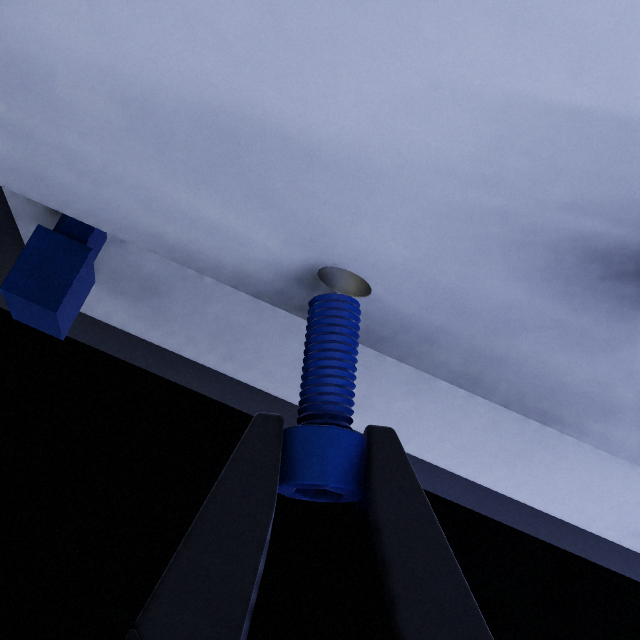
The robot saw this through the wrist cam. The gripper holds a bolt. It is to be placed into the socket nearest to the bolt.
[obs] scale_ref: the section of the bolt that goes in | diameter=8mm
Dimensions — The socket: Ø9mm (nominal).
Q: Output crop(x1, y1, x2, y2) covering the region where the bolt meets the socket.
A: crop(130, 150, 520, 540)
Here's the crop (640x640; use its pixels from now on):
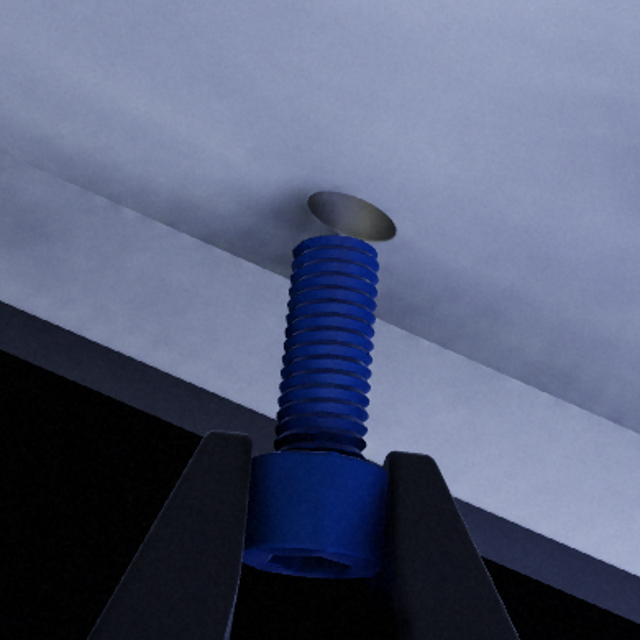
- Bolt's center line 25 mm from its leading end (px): x=313, y=523
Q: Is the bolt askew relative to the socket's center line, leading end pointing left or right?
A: Left
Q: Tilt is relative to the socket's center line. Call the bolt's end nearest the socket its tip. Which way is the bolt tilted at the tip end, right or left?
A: Left
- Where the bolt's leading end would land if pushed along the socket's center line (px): x=358, y=199
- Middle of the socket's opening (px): x=351, y=218
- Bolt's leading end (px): x=336, y=254
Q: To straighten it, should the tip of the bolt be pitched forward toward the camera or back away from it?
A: The tip should be pitched forward toward the camera.
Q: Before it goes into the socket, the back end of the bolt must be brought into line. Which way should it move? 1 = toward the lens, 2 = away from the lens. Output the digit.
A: 2
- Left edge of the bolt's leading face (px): x=292, y=247
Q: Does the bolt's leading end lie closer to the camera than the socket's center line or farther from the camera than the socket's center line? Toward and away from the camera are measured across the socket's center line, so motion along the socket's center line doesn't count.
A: Closer
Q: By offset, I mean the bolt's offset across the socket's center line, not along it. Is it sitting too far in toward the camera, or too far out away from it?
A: Too far in toward the camera
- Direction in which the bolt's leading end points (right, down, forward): [0.09, -0.91, 0.39]
